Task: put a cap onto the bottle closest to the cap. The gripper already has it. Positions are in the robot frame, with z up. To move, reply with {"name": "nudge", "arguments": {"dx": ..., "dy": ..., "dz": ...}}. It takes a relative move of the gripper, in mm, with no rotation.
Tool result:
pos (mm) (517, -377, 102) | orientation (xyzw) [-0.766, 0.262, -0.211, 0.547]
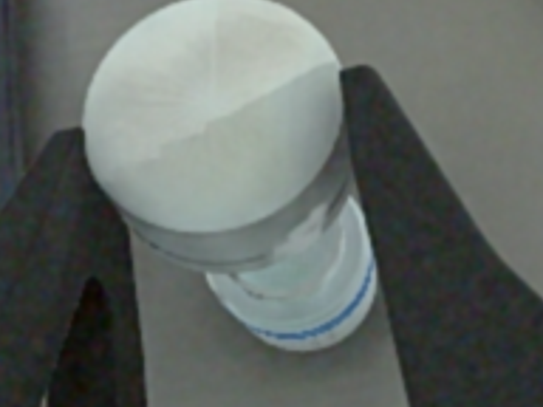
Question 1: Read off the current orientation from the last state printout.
[-0.766, 0.262, -0.211, 0.547]
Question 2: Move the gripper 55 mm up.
{"name": "nudge", "arguments": {"dx": 0, "dy": 0, "dz": 55}}
